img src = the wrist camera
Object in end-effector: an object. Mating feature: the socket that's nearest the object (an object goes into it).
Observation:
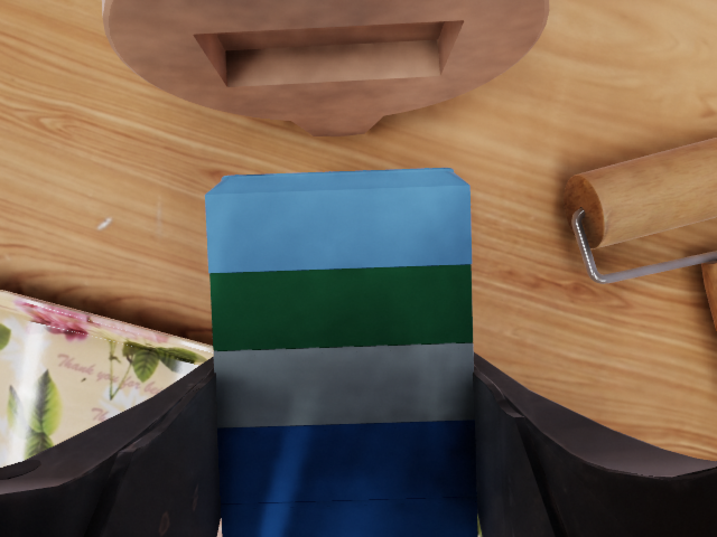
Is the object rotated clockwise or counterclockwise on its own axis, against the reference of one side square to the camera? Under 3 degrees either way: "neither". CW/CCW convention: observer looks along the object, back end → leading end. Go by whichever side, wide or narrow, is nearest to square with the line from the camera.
neither
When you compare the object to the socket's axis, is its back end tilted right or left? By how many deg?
left, 1 degree
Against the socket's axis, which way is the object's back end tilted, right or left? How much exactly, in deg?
left, 1 degree
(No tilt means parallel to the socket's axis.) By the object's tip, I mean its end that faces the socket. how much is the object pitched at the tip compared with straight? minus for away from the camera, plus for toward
+4°
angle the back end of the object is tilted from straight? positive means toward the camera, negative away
-4°
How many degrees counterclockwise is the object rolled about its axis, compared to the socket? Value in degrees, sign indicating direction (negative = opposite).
1
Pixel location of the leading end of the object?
x=339, y=178
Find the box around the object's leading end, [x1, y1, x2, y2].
[215, 166, 458, 188]
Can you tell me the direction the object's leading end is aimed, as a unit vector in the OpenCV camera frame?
[-0.03, -1.00, -0.04]
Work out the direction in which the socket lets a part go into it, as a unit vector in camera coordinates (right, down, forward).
[-0.06, -1.00, 0.02]
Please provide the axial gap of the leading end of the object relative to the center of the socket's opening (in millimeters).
33.3 mm
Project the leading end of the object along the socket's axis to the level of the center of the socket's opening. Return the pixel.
x=332, y=57
